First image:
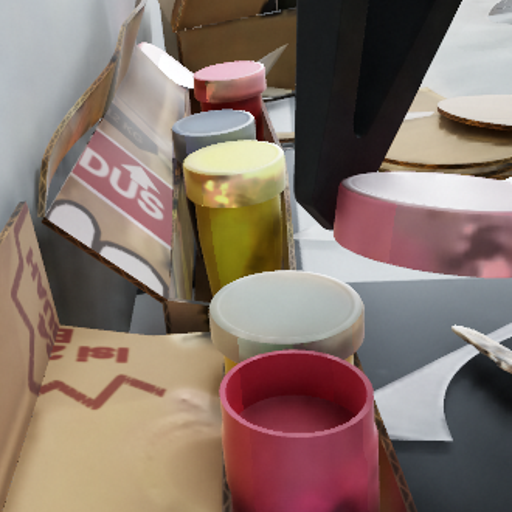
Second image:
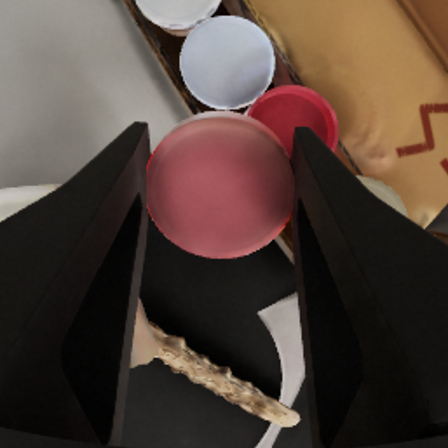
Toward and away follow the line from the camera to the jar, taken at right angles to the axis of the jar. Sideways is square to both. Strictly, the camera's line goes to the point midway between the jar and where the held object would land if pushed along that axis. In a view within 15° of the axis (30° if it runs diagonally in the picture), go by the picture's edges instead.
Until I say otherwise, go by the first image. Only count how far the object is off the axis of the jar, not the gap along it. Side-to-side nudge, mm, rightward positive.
-22.2 mm

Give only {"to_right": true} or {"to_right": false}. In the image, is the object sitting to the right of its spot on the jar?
{"to_right": true}

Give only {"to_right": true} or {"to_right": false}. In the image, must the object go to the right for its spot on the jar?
{"to_right": false}

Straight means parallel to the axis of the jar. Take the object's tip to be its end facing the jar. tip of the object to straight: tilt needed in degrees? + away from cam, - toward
+12°

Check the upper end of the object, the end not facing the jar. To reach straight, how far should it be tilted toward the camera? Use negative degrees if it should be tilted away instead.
12°

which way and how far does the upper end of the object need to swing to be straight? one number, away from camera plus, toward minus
-12°

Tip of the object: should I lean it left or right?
Right.

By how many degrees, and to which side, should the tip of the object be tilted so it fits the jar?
8° to the right

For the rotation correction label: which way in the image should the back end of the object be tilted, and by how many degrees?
Left, 8°
